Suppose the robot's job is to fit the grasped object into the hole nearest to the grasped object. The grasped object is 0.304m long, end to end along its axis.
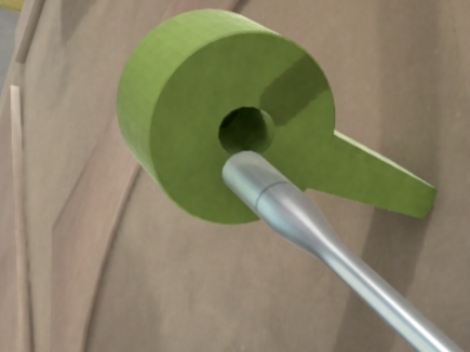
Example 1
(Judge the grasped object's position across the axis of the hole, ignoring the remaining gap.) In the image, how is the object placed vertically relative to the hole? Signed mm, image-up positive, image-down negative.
-6.3 mm
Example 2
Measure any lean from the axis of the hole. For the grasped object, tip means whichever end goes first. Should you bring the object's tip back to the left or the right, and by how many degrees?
The right, 6°
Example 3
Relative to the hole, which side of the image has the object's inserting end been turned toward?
Left
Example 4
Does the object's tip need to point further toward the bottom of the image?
Yes
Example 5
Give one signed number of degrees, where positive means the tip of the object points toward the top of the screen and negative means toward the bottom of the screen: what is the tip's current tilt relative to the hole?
8
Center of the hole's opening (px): (247, 132)
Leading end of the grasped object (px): (243, 170)
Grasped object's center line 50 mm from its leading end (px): (338, 255)
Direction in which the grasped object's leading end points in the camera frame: [-0.58, -0.50, 0.65]
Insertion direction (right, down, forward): [-0.49, -0.41, 0.77]
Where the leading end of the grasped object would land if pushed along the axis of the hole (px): (227, 155)
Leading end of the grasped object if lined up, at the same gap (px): (264, 146)
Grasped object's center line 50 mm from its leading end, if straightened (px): (320, 237)
